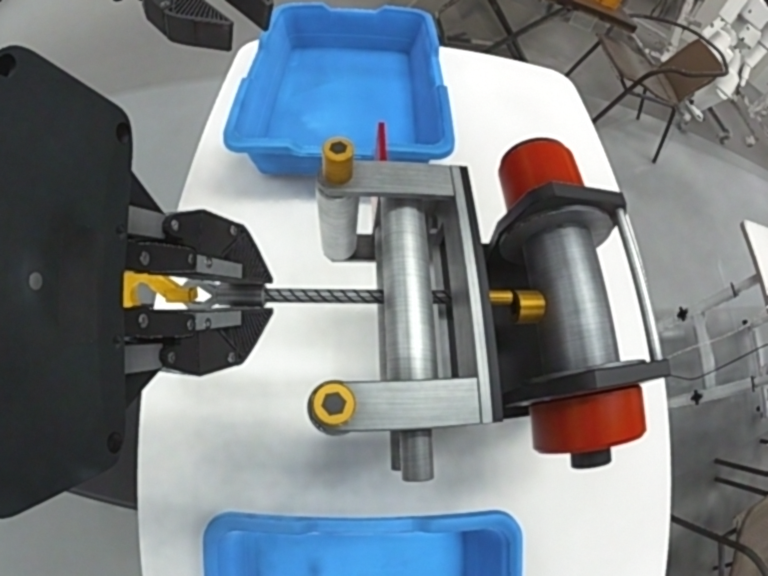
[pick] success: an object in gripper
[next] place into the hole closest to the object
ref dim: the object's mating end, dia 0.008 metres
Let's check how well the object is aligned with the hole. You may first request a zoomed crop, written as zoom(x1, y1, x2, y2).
zoom(460, 230, 560, 330)
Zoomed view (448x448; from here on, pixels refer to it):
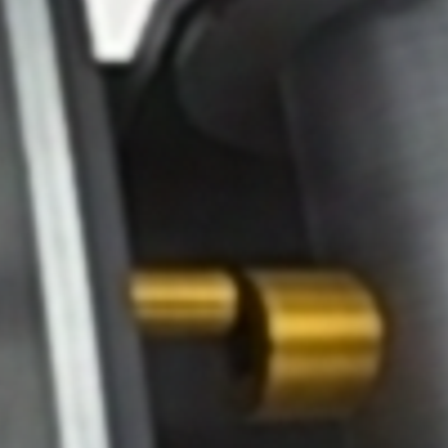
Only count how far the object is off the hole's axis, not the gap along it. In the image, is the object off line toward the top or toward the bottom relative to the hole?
Toward the top
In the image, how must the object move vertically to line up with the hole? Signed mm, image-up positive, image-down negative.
-6 mm
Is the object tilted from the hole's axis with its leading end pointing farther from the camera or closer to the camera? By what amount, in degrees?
0°
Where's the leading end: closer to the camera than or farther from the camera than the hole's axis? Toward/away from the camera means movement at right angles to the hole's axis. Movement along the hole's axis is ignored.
closer
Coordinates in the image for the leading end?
(225, 302)
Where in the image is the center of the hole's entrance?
(239, 346)
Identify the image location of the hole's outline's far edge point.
(225, 345)
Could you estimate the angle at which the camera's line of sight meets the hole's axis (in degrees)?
64°
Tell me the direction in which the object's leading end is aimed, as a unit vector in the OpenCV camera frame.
[0.99, 0.01, 0.10]
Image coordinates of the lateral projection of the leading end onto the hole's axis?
(211, 346)
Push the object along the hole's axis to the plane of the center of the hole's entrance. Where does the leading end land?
(253, 302)
